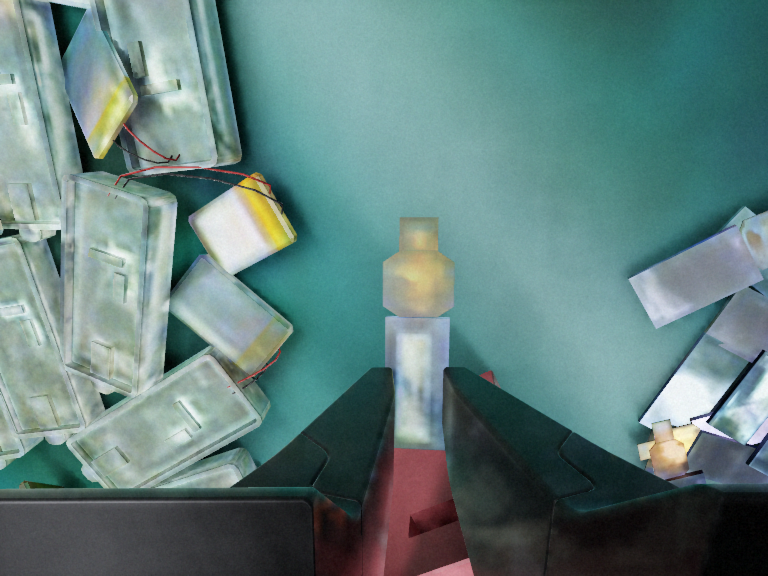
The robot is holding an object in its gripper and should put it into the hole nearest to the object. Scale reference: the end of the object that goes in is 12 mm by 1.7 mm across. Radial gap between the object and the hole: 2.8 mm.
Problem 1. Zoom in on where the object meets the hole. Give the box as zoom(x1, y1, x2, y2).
zoom(160, 206, 530, 576)
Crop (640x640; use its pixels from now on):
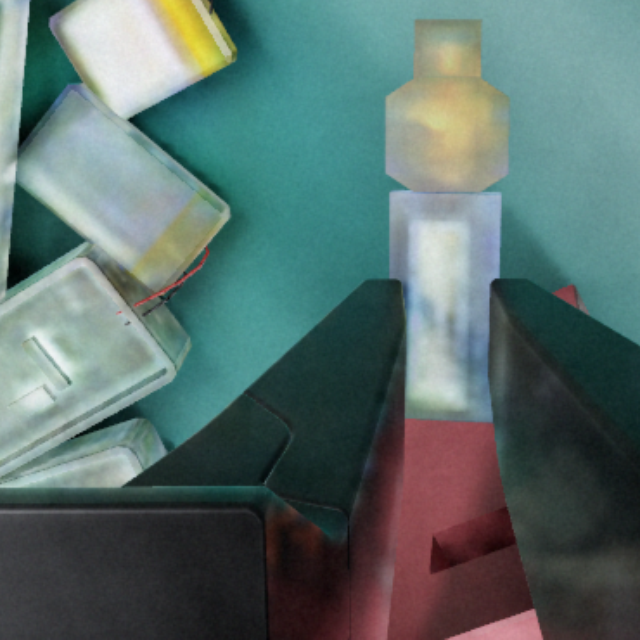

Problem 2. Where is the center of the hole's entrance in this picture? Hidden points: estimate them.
(500, 529)

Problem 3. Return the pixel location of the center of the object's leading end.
(442, 418)

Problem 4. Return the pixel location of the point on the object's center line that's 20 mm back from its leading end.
(444, 242)

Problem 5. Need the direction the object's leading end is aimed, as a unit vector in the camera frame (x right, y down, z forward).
[0.00, 0.99, 0.14]

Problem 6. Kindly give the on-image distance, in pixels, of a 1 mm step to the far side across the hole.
5.0

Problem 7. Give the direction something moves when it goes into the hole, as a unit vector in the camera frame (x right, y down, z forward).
[0.45, 0.87, 0.18]

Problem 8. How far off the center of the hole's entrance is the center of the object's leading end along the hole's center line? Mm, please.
15.2 mm

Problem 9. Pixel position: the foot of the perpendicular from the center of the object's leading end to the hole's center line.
(440, 419)

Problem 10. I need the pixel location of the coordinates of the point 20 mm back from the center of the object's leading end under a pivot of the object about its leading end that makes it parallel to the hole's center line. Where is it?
(359, 265)

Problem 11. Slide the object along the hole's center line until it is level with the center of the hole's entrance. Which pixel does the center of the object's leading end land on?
(501, 527)

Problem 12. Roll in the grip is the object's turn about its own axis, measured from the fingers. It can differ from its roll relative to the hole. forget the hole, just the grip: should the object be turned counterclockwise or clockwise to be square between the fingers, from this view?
counterclockwise

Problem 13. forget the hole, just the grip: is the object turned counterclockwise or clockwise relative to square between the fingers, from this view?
clockwise

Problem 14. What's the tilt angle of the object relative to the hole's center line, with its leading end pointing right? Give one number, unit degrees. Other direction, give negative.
-27

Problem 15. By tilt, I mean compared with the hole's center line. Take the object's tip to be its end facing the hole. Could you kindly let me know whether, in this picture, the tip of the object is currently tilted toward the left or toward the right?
The tip is tilted toward the left.

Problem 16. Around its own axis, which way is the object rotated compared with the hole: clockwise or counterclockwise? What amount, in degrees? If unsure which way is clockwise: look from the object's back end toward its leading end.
2° counterclockwise
